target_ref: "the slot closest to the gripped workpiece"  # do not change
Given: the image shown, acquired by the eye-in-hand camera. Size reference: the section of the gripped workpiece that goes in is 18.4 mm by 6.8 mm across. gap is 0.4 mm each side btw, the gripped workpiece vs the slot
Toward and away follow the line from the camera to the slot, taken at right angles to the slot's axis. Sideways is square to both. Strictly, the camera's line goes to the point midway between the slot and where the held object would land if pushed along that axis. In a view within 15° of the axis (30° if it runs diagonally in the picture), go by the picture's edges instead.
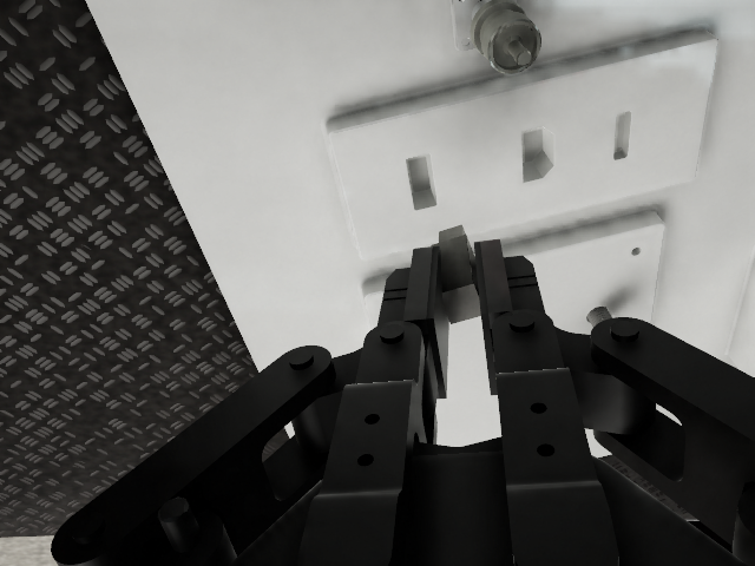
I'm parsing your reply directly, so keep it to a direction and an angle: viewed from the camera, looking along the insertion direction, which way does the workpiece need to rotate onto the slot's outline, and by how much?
clockwise 12°

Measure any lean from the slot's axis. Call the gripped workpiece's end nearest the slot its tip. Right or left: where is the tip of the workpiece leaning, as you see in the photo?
right

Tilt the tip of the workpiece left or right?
Left

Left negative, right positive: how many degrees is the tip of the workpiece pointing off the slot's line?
10°

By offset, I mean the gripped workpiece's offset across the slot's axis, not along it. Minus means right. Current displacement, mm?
-2.8 mm

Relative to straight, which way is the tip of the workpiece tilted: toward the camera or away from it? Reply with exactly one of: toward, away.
away

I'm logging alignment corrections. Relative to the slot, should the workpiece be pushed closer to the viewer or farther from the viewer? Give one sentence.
It should be pushed closer to the viewer.

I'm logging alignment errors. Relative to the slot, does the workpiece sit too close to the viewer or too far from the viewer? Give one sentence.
It sits too far from the viewer.
